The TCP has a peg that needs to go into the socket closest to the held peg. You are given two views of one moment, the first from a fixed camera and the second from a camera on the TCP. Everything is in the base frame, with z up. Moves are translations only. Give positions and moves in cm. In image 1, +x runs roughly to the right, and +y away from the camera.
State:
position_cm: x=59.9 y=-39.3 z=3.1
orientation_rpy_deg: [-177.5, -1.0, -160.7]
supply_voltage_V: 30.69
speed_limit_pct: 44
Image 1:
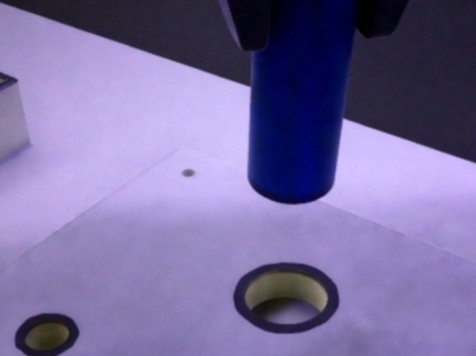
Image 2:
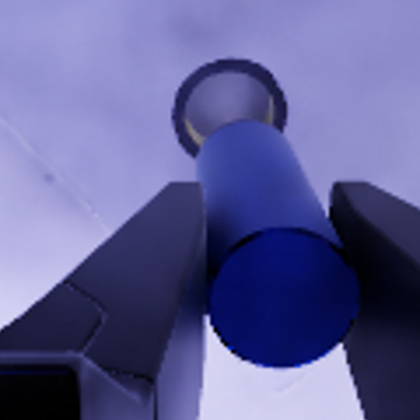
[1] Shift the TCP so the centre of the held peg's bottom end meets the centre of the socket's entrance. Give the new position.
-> x=59.9 y=-39.1 z=0.1
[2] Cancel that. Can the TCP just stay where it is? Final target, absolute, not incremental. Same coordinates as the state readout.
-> x=59.9 y=-39.3 z=3.1
